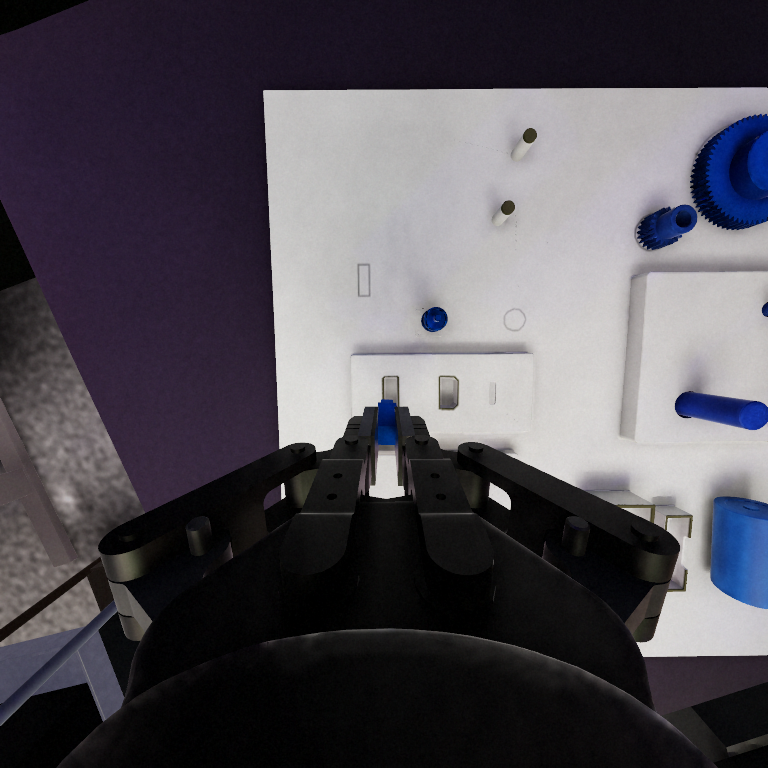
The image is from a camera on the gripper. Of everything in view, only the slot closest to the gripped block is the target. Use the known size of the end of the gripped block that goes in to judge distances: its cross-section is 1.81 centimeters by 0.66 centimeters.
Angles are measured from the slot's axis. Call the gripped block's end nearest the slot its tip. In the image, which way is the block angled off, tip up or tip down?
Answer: Tip up
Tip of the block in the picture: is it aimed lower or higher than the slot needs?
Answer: higher
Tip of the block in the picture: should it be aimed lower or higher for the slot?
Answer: lower
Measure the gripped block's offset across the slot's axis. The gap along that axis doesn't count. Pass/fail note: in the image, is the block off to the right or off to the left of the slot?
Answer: Off to the left
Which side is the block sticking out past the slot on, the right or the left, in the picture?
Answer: left
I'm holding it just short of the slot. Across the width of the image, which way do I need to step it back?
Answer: To the right.
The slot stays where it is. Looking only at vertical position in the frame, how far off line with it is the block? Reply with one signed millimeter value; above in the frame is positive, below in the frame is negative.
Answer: -7.8 mm
